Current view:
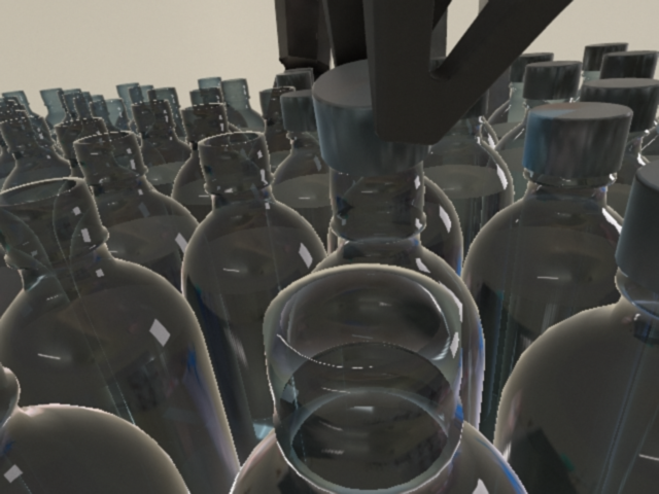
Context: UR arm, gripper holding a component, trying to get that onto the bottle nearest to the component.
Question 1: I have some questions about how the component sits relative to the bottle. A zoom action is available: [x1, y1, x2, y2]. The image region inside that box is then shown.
[280, 70, 440, 230]
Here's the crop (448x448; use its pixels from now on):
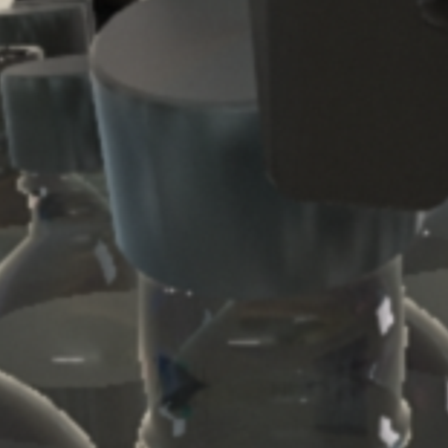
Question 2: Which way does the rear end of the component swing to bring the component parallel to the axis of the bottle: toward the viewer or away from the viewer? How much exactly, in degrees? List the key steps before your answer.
If it were straight, the component would be seen about 76° from end-on
It's seen about 60° from end-on
Its rear end leans 76 - 60 = 16° toward the viewer, so its leading end points away from the viewer
Answer: away, 16°
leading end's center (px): (267, 212)
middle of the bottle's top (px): (267, 260)
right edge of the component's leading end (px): (424, 199)
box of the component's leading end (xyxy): [115, 140, 424, 299]
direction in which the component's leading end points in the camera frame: [0.13, 0.73, 0.67]
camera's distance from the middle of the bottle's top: 11.4 cm
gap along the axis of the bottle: 4.6 mm
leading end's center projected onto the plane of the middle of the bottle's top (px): (269, 262)
